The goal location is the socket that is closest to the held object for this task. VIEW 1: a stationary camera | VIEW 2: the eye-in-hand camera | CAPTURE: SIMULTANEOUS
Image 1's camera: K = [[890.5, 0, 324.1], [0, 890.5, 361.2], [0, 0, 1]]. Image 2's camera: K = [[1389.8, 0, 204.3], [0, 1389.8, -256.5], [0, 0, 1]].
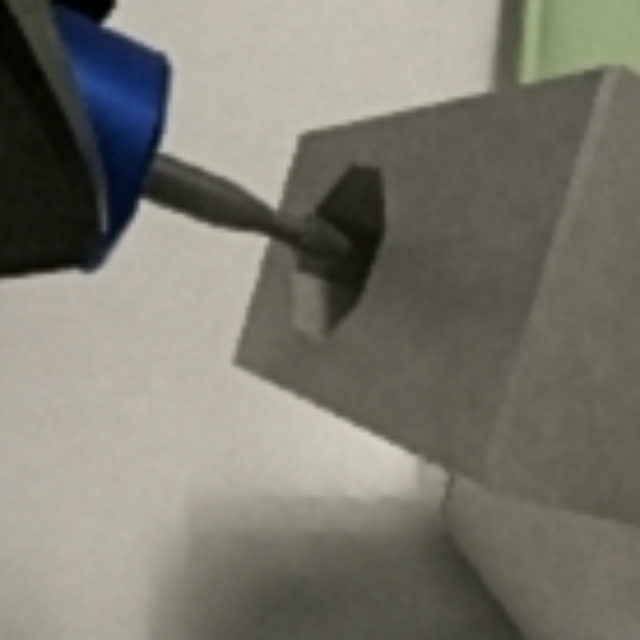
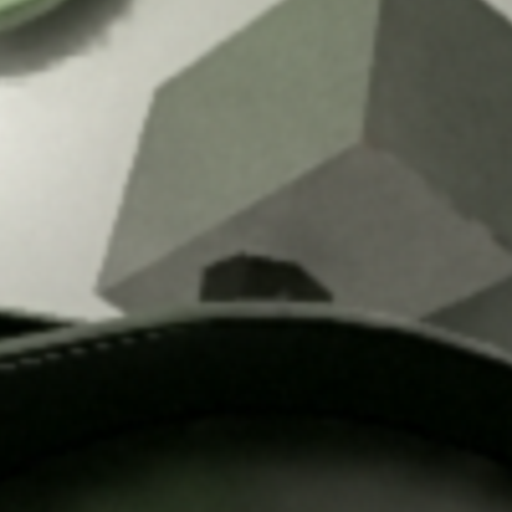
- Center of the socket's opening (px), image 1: [335, 251]
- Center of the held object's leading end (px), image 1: [346, 252]
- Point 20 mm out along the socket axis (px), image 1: [124, 178]
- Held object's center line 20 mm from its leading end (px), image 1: [125, 165]
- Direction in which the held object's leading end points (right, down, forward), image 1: [0.86, 0.28, 0.43]
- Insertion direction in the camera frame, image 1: [0.87, 0.25, 0.43]
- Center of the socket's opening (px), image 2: [265, 298]
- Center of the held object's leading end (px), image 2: [287, 293]
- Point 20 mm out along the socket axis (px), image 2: [235, 457]
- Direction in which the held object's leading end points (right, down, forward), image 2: [0.22, -0.54, 0.81]
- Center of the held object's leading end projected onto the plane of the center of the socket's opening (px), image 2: [288, 286]
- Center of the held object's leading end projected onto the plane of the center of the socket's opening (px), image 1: [354, 255]

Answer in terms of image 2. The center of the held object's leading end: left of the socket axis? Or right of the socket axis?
Right

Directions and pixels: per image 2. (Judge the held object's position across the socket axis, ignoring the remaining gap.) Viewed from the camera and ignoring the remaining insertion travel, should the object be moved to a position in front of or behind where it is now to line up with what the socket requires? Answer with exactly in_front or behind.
behind

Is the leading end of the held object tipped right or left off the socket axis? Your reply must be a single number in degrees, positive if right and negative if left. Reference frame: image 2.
2
